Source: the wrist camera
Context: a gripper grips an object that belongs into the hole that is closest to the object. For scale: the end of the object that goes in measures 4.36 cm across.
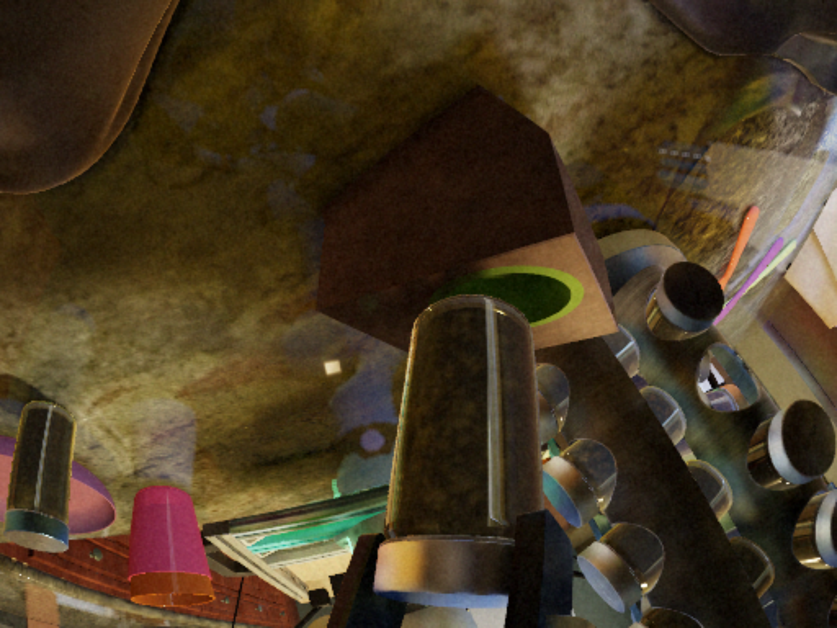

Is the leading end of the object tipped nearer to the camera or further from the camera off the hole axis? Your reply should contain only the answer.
Further
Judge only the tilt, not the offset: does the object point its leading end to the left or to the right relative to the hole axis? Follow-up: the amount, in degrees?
Right, 3 deg
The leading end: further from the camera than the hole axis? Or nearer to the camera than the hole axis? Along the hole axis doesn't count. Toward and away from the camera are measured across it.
Nearer
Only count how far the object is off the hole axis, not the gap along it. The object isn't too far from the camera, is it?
No, it isn't.
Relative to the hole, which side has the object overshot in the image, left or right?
Left
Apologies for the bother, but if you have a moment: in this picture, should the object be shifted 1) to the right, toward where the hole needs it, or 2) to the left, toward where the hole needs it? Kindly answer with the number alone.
1
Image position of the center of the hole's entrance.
[506, 304]
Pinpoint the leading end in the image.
[472, 333]
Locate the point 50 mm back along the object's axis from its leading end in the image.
[467, 461]
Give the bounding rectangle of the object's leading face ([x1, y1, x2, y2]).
[414, 291, 530, 367]
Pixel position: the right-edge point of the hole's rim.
[570, 298]
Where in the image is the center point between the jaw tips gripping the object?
[465, 538]
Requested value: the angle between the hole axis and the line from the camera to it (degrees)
67 deg
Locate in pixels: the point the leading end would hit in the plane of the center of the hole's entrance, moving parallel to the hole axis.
[470, 304]
